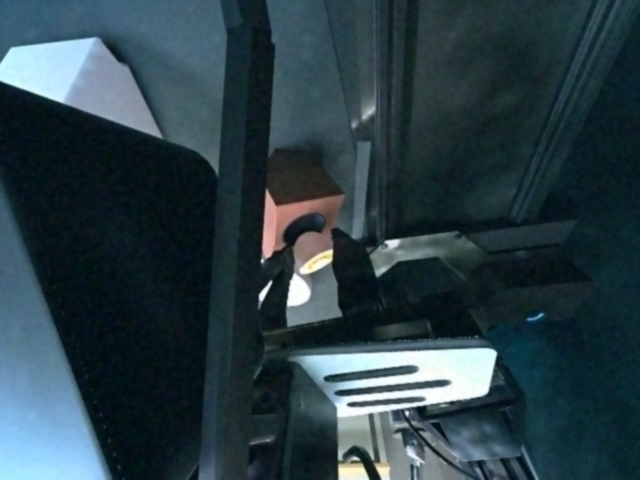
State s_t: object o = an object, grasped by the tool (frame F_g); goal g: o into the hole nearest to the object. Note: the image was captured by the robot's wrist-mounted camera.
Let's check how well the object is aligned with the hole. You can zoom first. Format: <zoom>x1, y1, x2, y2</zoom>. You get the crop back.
<zoom>260, 180, 360, 280</zoom>
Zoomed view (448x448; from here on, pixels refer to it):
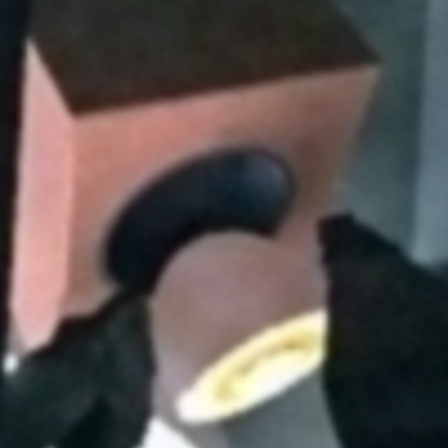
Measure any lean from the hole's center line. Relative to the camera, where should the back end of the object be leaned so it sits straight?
Toward the camera
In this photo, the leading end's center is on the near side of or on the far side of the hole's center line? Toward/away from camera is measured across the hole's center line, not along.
Far side
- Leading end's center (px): (195, 248)
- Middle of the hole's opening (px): (199, 228)
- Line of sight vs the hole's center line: 55 degrees
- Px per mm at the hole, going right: 5.1
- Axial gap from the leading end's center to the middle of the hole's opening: 1 mm
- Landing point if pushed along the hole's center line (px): (194, 245)
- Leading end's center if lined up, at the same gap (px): (201, 231)
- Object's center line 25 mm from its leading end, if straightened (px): (252, 344)
